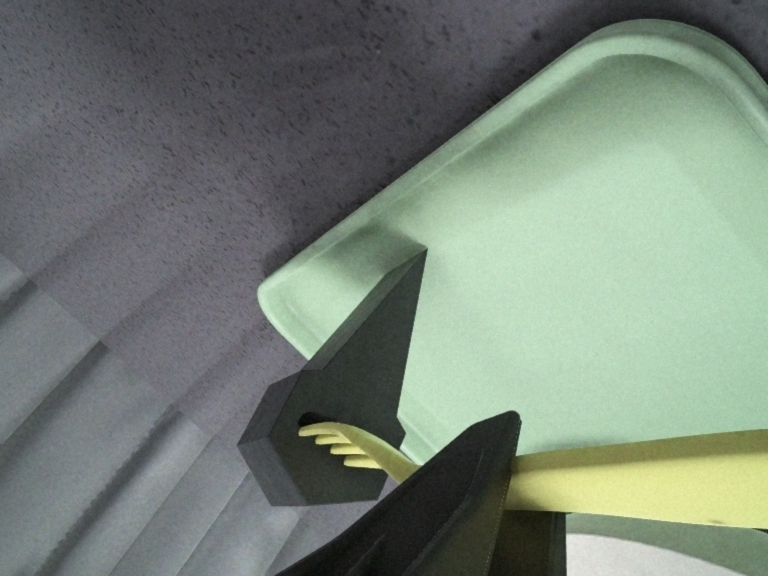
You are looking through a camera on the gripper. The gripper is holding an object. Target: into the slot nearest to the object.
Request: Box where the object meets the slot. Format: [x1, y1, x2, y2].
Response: [170, 250, 490, 570]
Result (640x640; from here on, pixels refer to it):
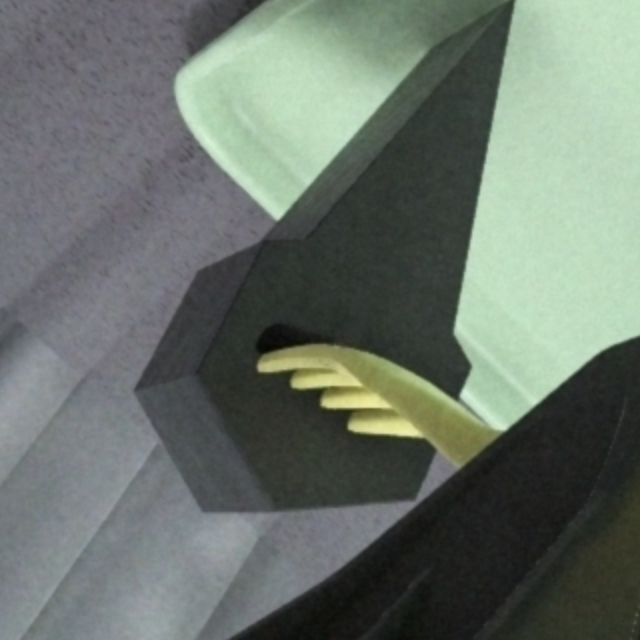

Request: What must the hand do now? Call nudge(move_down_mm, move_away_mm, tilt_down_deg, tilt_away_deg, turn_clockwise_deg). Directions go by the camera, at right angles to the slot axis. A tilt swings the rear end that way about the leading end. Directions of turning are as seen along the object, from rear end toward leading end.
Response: nudge(-2.1, 6.9, -4, -8, 0)

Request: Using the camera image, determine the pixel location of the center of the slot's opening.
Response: (341, 370)

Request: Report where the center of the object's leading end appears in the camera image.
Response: (309, 390)

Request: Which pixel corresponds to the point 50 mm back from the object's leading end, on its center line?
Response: (515, 381)

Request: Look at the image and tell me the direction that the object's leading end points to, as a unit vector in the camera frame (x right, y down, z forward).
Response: [-0.58, 0.20, 0.79]

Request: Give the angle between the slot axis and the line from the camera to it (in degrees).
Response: 24°

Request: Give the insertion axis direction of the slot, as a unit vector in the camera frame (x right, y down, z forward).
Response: [-0.45, 0.26, 0.85]

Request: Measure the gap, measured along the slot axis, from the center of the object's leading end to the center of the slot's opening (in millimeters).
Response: 2.3 mm

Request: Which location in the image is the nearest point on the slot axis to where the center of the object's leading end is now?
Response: (347, 368)

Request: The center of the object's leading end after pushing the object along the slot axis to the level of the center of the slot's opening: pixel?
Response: (303, 392)
